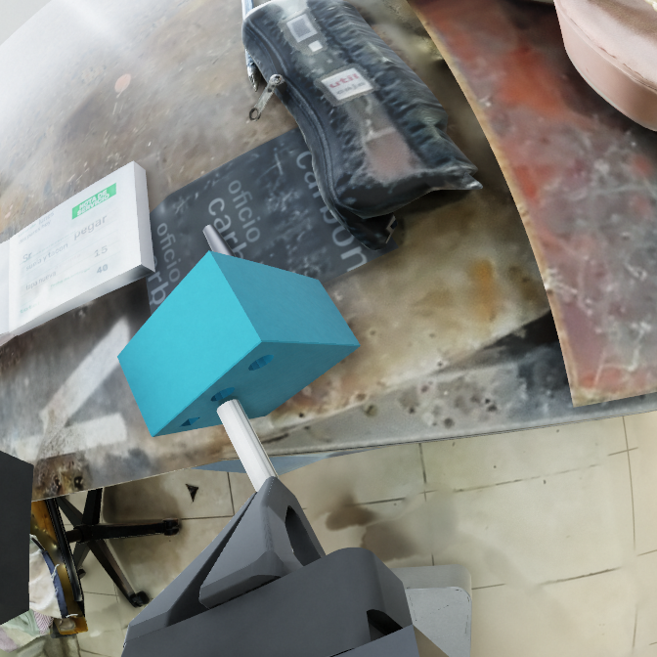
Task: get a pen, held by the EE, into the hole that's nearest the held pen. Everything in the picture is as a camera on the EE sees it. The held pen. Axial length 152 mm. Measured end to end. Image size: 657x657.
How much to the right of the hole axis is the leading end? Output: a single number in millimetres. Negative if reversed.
0

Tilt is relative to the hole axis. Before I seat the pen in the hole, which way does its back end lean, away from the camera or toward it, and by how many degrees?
Toward the camera, by 6 degrees.

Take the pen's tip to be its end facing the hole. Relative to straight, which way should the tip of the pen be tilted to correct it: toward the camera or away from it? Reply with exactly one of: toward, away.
toward
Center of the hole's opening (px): (222, 394)
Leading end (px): (228, 406)
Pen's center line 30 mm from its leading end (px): (260, 470)
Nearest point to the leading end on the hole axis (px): (228, 404)
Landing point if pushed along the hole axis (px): (222, 395)
